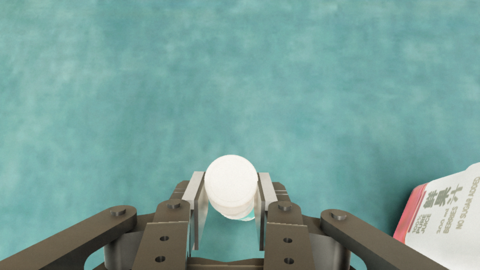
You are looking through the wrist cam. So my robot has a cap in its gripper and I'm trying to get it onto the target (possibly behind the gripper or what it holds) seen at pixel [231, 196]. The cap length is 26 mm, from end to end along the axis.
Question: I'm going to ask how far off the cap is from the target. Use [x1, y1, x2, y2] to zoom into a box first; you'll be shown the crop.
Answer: [170, 140, 270, 240]
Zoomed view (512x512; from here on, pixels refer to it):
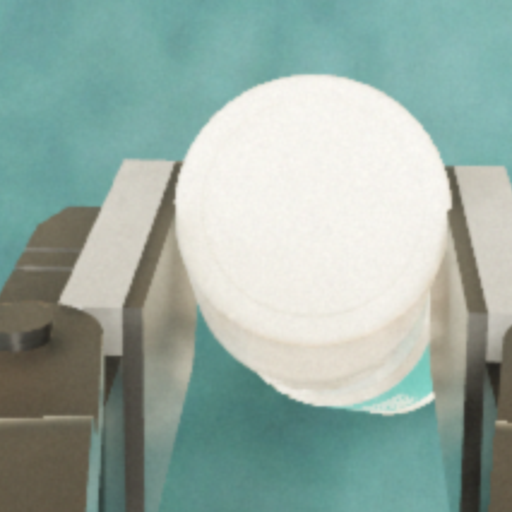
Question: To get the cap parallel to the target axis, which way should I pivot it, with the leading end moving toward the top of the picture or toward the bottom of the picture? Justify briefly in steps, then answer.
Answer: Leading end at (311, 263)
20 mm back along its center line: (313, 219)
If it were straight, that would be at (280, 239)
The difference has a component of 20.2 px toward the top of the picture
At about 10.74 px/mm, that's 20.2 / 10.74 = 1.9 mm
Its rear end leans asin(1.9 / 20) = 5° that way, so its leading end points toward the bottom of the picture
Answer: up
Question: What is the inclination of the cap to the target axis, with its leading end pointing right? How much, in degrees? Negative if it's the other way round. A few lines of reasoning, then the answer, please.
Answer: Leading end at (311, 263)
20 mm back along its center line: (313, 219)
If it were straight, that would be at (280, 239)
The difference has a component of 31.8 px right
At about 10.56 px/mm, that's 31.8 / 10.56 = 3.0 mm
Its rear end leans asin(3.0 / 20) = 9° that way, so its leading end points left
Answer: -9
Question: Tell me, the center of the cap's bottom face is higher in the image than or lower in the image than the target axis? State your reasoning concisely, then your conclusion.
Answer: Leading end at (311, 263), target at (316, 286)
Gap along the axis ≈ 5.0 mm
Pushed straight on, it lands at (318, 268)
Its miss has a component of 18.3 px toward the top of the picture
Scale that way ≈ 9.34 px/mm
Offset = 18.3 / 9.34 = 2.0 mm
Answer: higher
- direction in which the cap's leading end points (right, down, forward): [-0.03, 0.38, 0.93]
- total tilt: 10°
